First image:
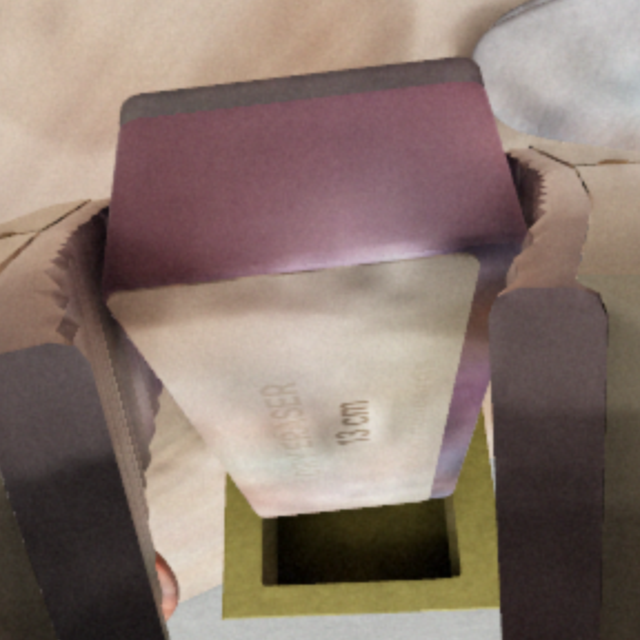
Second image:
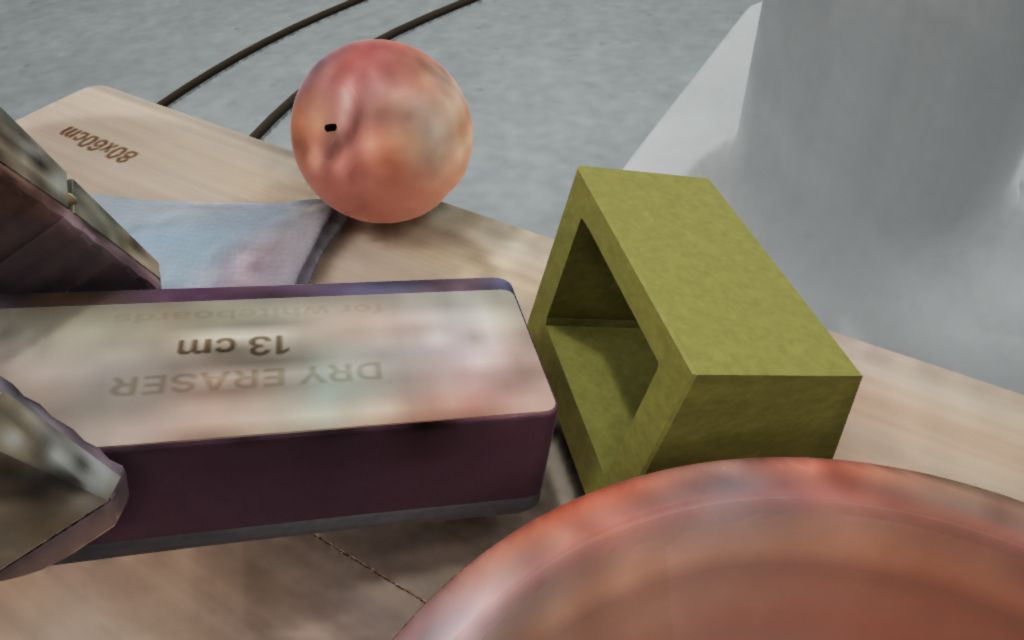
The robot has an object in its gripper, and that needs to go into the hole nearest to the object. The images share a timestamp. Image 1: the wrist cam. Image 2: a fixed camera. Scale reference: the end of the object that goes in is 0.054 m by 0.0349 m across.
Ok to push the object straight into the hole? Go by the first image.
Not yet. Swing the object's back end 6° toward the bottom of the picture, pivoting on its leading end. Turn it 3° clockwise, as seen from its back end. Shift the object 0.001 m right and 0.016 m toward the bottom of the picture. Then push it straight in.
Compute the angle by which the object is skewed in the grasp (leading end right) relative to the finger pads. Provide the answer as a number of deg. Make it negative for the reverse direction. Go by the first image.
0
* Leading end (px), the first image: (349, 447)
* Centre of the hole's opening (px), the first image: (357, 511)
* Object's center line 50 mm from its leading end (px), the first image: (339, 381)
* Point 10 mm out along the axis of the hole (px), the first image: (355, 507)
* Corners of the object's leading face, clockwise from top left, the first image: (257, 400), (429, 381), (449, 498), (261, 518)
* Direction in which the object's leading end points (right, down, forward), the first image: [0.07, 0.53, 0.84]
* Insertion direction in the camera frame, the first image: [0.08, 0.44, 0.89]
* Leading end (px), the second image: (525, 387)
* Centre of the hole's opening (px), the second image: (593, 340)
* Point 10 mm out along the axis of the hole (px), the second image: (556, 339)
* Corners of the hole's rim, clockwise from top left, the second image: (581, 215), (659, 364), (605, 477), (545, 323)
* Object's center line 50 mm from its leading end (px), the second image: (327, 401)
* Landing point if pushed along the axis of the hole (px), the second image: (576, 387)
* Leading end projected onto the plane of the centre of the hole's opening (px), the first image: (351, 456)
